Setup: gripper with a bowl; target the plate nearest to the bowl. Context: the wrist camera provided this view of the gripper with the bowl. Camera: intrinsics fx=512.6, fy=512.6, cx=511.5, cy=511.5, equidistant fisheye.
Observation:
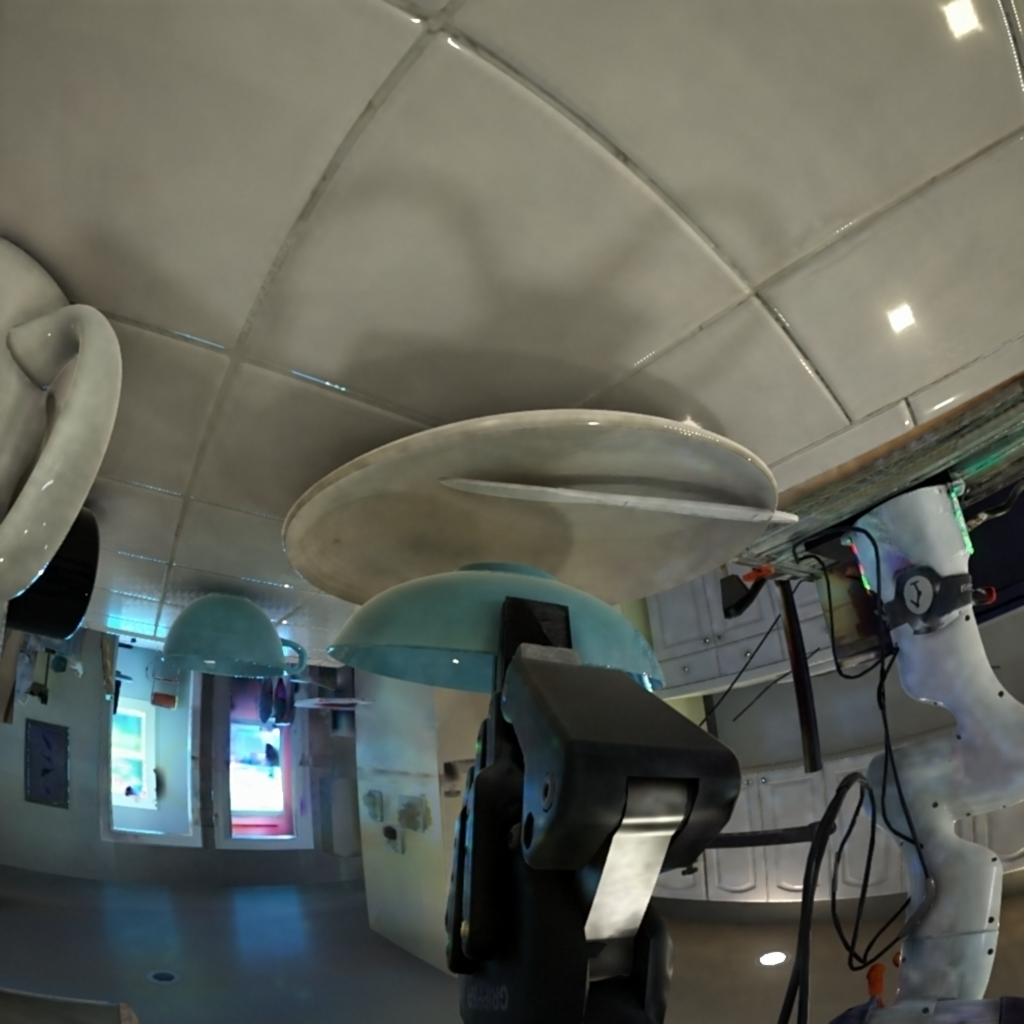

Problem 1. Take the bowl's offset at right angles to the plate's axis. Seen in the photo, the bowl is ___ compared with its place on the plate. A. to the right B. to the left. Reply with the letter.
B
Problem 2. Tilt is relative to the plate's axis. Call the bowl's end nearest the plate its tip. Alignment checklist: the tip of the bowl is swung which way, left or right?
right
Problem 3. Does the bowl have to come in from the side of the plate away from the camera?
Yes
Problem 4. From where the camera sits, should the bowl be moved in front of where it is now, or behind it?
in front
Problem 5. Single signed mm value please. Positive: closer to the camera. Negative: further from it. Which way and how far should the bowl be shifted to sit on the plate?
8
